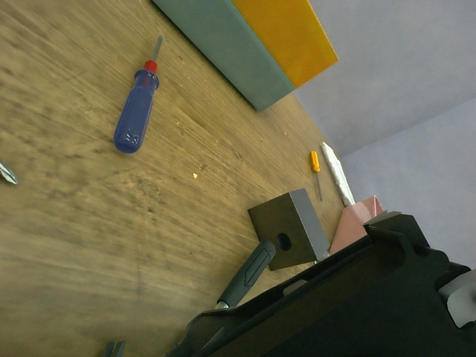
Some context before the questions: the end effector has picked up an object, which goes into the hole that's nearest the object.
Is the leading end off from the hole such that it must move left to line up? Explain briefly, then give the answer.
Leading end at (268, 247), hole at (283, 241)
Gap along the axis ≈ 22.9 mm
Pushed straight in, it lands at (277, 240)
Its miss has a component of 6.1 px left
Scale that way ≈ 0.9 px/mm
Offset = 6.1 / 0.9 = 6.8 mm
=> no

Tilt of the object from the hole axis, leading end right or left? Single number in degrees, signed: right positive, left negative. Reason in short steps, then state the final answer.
Leading end at (268, 247)
50 mm back along its center line: (245, 277)
If it were straight, that would be at (241, 264)
The difference has a component of 3.5 px right
At about 1.09 px/mm, that's 3.5 / 1.09 = 3.2 mm
Its rear end leans asin(3.2 / 50) = 4° that way, so its leading end points left
=> -4

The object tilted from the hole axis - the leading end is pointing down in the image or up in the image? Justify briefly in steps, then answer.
Leading end at (268, 247)
50 mm back along its center line: (245, 277)
If it were straight, that would be at (241, 264)
The difference has a component of 12.5 px down in the image
At about 1.21 px/mm, that's 12.5 / 1.21 = 10.3 mm
Its rear end leans asin(10.3 / 50) = 12° that way, so its leading end points up in the image
=> up

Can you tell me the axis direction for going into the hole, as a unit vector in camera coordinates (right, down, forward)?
[0.55, -0.04, 0.83]

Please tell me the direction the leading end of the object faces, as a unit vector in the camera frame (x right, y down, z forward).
[0.49, -0.25, 0.84]

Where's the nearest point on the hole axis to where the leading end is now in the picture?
(274, 248)
